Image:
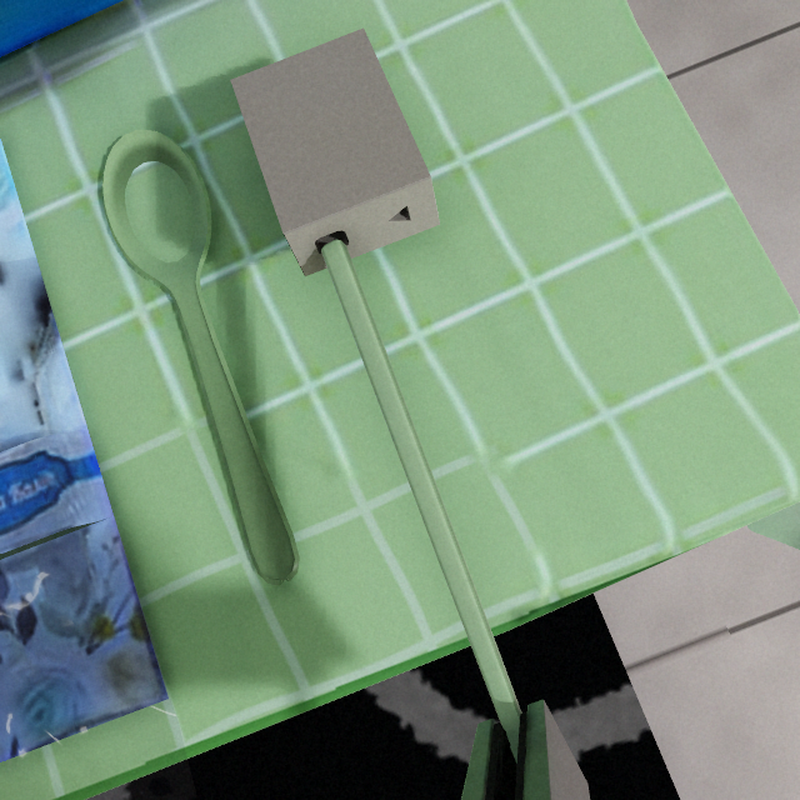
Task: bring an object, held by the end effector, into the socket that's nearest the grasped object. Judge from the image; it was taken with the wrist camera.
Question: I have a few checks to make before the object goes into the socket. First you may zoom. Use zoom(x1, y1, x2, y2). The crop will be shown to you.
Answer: zoom(260, 200, 410, 350)
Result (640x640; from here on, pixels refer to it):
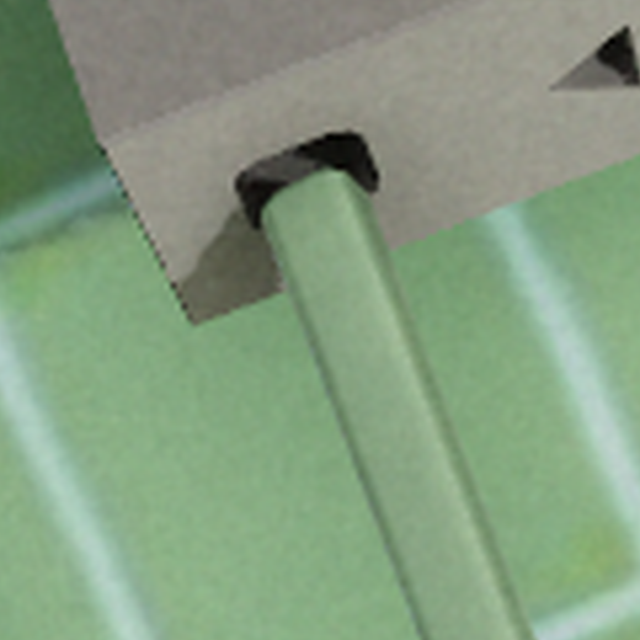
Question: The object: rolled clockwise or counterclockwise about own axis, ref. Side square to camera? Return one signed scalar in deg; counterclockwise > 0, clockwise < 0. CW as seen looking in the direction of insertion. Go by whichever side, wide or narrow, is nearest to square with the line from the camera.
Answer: 14
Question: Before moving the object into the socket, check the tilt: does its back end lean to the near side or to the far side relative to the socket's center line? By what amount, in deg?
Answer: 4° to the far side
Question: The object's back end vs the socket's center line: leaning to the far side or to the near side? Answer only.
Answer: far side
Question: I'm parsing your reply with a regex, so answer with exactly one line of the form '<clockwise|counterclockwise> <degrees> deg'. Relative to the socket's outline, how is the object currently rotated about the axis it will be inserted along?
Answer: counterclockwise 13 deg
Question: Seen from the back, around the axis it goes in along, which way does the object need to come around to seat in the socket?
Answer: Clockwise
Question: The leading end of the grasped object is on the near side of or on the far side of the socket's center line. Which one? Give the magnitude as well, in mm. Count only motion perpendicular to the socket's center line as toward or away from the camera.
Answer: 0.3 mm to the near side
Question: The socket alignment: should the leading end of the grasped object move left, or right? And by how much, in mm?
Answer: 0.1 mm right
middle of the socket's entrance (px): (307, 182)
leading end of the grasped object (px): (310, 195)
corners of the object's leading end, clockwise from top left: (248, 200), (335, 153), (371, 189), (285, 235)
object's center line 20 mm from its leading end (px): (405, 446)
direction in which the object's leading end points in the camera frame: [-0.34, -0.88, 0.35]
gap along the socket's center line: 1.2 mm
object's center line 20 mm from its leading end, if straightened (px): (400, 438)
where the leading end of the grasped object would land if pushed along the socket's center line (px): (305, 180)
